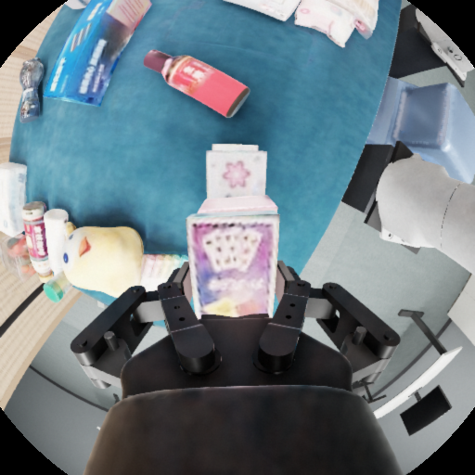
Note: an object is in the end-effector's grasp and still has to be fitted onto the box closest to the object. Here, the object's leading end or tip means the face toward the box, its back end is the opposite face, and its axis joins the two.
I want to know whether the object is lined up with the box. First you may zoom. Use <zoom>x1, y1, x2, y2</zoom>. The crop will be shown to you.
<zoom>140, 180, 350, 390</zoom>
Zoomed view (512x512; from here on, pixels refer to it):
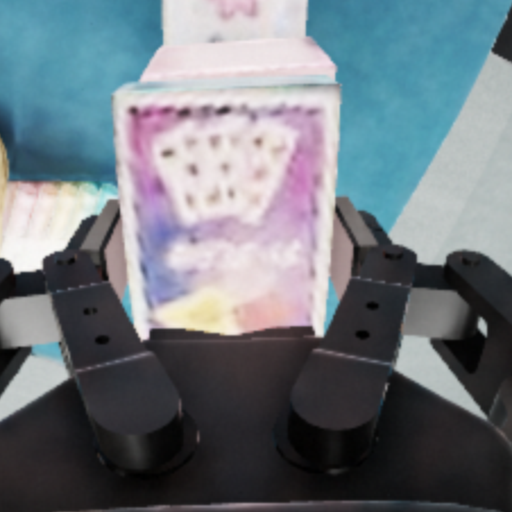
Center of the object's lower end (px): [227, 220]
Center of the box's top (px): [232, 201]
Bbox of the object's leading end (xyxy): [122, 75, 328, 335]
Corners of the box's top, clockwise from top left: [128, 66], [337, 65], [315, 303], [151, 305]
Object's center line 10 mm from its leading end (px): [227, 234]
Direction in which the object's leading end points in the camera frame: [-0.03, -0.26, 0.96]
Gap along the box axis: 18 mm
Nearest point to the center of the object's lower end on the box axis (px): [233, 228]
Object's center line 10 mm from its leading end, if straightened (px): [227, 238]
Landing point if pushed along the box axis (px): [226, 194]
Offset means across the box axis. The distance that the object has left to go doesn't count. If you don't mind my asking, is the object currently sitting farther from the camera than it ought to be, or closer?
closer
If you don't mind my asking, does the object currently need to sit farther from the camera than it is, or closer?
farther
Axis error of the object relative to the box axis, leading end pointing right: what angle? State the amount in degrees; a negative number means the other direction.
0
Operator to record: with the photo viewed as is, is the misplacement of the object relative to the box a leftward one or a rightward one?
Leftward
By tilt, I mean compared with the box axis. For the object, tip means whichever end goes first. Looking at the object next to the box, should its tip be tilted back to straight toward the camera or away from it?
Its tip should be tilted back toward the camera.
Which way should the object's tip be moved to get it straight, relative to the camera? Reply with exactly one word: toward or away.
toward
